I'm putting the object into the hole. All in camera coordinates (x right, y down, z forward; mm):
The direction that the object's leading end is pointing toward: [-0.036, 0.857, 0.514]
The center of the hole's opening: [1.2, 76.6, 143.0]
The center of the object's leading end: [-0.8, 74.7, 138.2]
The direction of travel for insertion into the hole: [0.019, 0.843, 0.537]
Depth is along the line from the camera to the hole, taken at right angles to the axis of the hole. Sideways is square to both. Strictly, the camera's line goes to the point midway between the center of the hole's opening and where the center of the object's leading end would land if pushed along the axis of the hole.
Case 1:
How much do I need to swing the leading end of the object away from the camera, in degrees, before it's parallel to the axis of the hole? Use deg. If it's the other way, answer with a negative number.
+1
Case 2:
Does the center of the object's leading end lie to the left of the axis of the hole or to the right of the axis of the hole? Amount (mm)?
left, 2.0 mm
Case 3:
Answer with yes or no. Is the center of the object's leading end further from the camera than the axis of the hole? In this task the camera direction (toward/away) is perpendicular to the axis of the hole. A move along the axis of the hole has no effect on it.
no
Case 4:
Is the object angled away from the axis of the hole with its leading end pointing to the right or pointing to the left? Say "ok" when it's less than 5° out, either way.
ok
